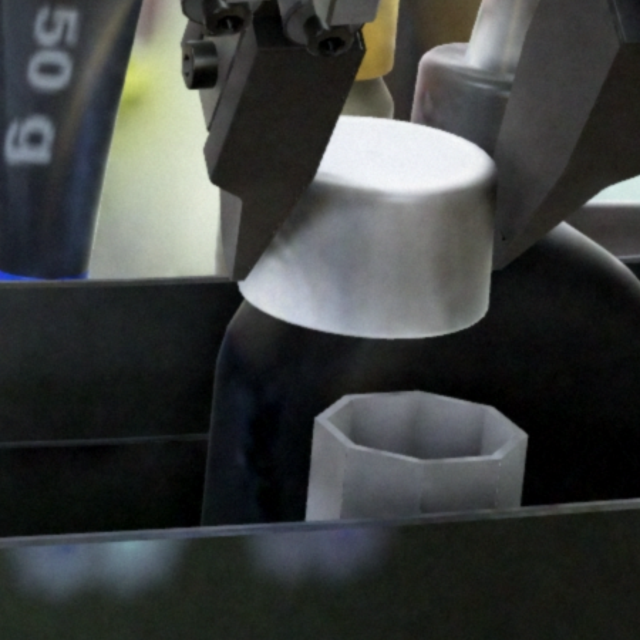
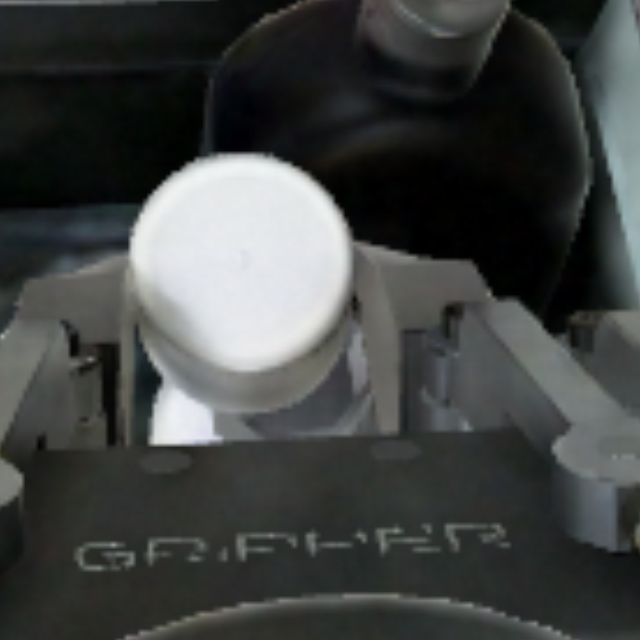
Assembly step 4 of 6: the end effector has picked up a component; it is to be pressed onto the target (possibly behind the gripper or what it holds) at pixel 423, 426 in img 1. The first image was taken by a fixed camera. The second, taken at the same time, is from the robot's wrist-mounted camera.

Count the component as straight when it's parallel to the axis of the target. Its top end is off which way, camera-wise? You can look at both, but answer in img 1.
Toward the camera.
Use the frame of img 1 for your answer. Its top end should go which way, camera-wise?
Away from the camera.
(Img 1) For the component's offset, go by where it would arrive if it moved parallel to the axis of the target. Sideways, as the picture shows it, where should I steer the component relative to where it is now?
Further right
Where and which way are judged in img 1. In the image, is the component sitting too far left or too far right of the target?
Left
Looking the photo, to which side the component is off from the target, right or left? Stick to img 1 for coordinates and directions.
Left
